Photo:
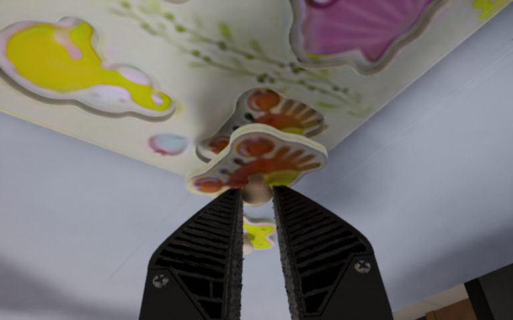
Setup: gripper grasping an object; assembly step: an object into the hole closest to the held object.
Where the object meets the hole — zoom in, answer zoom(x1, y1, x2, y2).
zoom(140, 20, 390, 270)
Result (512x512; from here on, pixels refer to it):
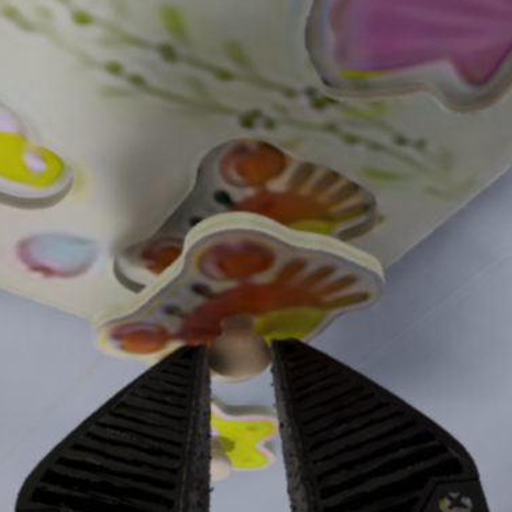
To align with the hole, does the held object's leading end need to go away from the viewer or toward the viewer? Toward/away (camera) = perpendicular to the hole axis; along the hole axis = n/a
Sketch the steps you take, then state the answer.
Leading end at [230, 302], hole at [240, 244]
Gap along the axis ≈ 23.0 mm
Pushed straight in, it lands at [226, 223]
Its miss has a component of 21.6 px toward the viewer
Scale that way ≈ 2.95 px/mm
Offset = 21.6 / 2.95 = 7.3 mm
=> Away
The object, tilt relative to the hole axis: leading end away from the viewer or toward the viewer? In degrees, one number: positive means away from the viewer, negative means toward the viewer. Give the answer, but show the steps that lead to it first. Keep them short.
If it were straight, the object would be seen about 52° from end-on
It's seen about 59° from end-on
Its tail end leans 59 - 52 = 7° away from the viewer, so its leading end points toward the viewer
=> -7
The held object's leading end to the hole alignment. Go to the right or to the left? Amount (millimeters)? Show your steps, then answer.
Leading end at [230, 302], hole at [240, 244]
Gap along the axis ≈ 23.0 mm
Pushed straight in, it lands at [226, 223]
Its miss has a component of 12.8 px to the left
Scale that way ≈ 4.33 px/mm
Offset = 12.8 / 4.33 = 3.0 mm
=> Right, 3.0 mm
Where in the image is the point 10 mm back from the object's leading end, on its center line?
[232, 344]
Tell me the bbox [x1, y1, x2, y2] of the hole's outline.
[115, 140, 377, 327]
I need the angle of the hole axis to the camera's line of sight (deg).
48°
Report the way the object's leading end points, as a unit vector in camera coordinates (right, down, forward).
[-0.05, -0.85, 0.52]
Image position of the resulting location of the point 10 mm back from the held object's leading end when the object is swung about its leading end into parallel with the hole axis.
[232, 341]
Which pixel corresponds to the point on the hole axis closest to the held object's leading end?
[245, 322]
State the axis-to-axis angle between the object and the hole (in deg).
8°
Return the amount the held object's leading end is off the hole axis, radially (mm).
7.9 mm
